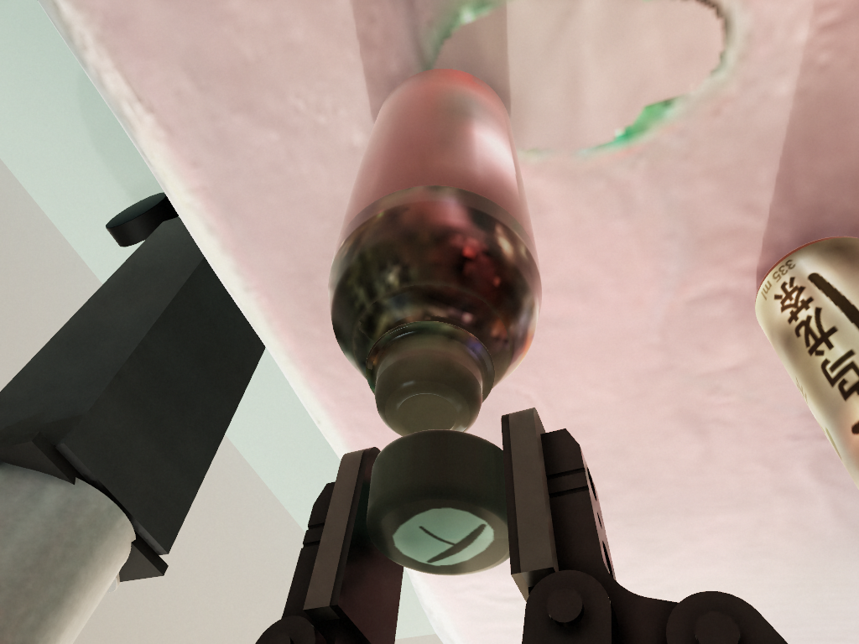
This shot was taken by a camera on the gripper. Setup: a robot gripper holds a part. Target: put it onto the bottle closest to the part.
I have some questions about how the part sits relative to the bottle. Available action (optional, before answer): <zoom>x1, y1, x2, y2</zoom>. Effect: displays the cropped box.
<zoom>320, 290, 600, 570</zoom>
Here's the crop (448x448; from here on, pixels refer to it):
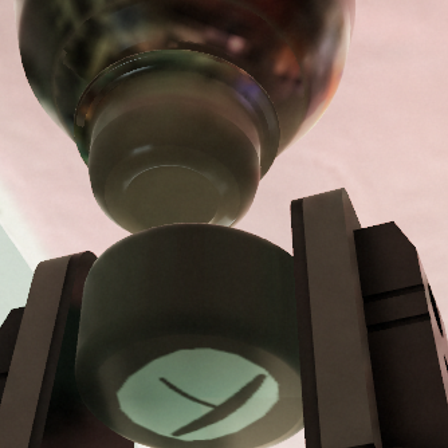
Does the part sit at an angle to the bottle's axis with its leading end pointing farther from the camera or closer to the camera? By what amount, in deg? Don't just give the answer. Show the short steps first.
If it were straight, the part would be seen about 50° from end-on
It's seen about 51° from end-on
Its tail end leans 51 - 50 = 1° farther from the camera, so its leading end points closer to the camera
Final answer: closer, 1 deg
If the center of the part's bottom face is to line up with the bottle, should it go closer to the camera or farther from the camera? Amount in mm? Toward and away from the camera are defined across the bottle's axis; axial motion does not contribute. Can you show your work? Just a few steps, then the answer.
Leading end at [201, 292], bottle at [171, 200]
Gap along the axis ≈ 19.2 mm
Pushed straight on, it lands at [207, 187]
Its miss has a component of 15.5 px closer to the camera
Scale that way ≈ 5.01 px/mm
Offset = 15.5 / 5.01 = 3.1 mm
Final answer: farther, 3.1 mm
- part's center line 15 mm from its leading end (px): [196, 396]
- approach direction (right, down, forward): [0.07, -0.58, 0.81]
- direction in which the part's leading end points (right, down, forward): [0.06, -0.60, 0.80]
